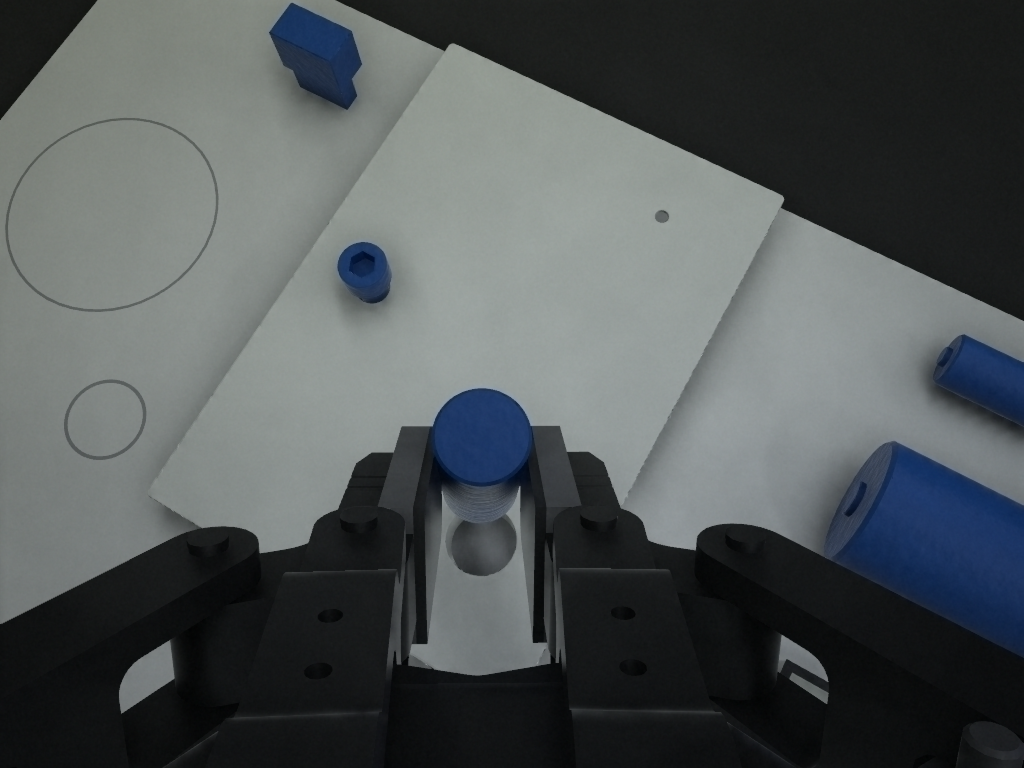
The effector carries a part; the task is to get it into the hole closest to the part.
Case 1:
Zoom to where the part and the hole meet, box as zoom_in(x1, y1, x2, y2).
zoom_in(350, 420, 600, 670)
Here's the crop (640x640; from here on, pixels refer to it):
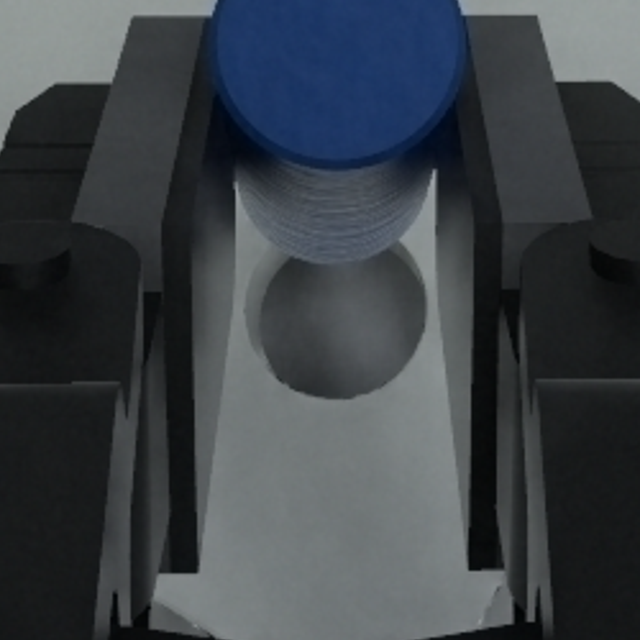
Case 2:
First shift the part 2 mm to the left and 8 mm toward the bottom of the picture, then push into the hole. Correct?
No. Swing the part's upper end 4° to the left, pivoting on its lower end. Then make that move, and push it straight in.
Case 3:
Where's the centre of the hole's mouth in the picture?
[335, 306]
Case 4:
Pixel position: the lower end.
[333, 168]
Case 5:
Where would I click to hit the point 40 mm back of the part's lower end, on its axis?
[336, 69]
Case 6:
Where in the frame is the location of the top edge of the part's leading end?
[334, 72]
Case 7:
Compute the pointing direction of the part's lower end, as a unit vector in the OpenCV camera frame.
[-0.04, 0.27, 0.96]
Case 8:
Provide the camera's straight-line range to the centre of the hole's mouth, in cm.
21.8 cm
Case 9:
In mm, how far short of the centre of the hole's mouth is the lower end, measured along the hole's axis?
Hard to tell when looking along the axis: probably 14 to 37 mm. A look from the side would help.
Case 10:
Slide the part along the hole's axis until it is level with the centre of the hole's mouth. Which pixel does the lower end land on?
[355, 225]
